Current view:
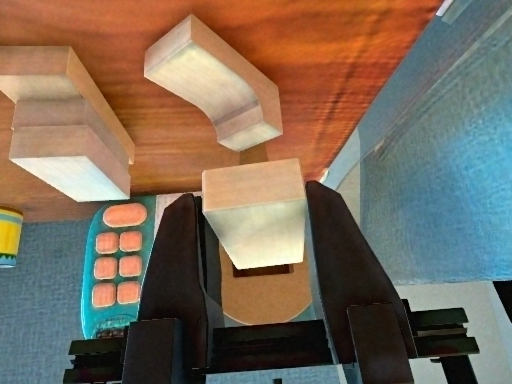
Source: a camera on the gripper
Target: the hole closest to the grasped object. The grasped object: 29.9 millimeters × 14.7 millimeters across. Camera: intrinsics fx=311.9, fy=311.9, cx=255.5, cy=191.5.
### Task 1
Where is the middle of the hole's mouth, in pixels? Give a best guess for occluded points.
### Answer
(262, 258)

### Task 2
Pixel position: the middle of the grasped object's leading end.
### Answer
(268, 250)

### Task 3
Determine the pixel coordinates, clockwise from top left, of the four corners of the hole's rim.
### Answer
(230, 243), (290, 239), (294, 273), (232, 278)

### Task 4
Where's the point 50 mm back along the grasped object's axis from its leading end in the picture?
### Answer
(256, 201)

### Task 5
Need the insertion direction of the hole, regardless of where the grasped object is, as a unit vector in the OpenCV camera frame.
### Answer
[-0.06, 0.31, 0.95]

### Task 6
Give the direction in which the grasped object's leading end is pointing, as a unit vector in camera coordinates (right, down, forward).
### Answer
[0.11, 0.48, 0.87]

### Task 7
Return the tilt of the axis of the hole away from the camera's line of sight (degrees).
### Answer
7.6°

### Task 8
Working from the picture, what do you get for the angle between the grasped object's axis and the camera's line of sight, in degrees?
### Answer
18.6°

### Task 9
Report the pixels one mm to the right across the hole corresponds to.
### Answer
1.8

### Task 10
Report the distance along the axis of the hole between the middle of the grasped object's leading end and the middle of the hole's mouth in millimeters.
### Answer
Can't tell exactly from nearly end-on: probably 26 to 45 mm. A side view would settle it.

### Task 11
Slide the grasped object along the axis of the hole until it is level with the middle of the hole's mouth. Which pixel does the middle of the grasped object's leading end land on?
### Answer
(262, 258)

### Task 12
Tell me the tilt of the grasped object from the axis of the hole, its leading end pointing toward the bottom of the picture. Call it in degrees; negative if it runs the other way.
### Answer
10.8

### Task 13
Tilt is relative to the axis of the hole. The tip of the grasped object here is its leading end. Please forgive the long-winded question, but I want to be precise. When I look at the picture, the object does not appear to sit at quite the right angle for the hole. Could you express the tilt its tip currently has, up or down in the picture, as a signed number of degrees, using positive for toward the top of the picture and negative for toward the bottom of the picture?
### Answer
-10.8°

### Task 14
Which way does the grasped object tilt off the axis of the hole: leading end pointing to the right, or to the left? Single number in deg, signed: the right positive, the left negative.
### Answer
9.8

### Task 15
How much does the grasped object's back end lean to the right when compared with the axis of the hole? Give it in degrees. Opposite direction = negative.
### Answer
-9.8

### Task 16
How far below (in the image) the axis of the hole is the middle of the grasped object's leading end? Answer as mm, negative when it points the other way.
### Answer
0.1

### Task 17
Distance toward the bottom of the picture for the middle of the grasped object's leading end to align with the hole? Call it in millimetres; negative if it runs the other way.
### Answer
-0.1
